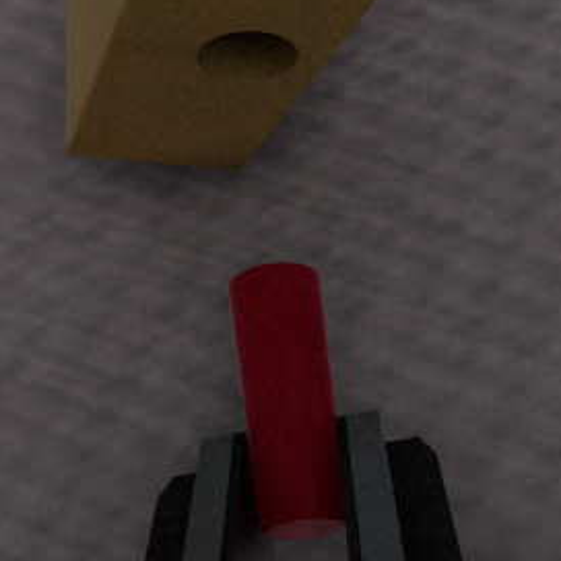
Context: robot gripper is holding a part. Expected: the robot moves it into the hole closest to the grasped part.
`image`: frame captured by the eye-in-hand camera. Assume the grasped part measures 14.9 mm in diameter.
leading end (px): [274, 285]
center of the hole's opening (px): [247, 57]
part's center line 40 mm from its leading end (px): [304, 527]
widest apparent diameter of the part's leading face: 92 px
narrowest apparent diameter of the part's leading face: 42 px
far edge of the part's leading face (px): [275, 305]
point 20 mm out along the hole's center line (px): [252, 171]
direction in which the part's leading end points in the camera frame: [-0.11, -0.90, 0.42]
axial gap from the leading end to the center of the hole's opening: 37.0 mm
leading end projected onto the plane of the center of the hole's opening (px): [264, 76]
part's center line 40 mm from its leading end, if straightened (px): [285, 536]

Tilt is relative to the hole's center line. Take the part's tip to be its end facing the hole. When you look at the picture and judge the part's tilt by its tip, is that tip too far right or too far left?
The tip is too far left.

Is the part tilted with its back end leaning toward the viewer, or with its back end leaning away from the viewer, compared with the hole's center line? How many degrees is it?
toward, 11°

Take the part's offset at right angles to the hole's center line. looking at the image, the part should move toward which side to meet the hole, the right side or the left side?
the left side

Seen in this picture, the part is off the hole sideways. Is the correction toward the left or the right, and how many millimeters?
Toward the left, 2.7 mm

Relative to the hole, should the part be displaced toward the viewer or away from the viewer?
Toward the viewer

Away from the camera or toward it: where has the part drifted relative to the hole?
Away from it
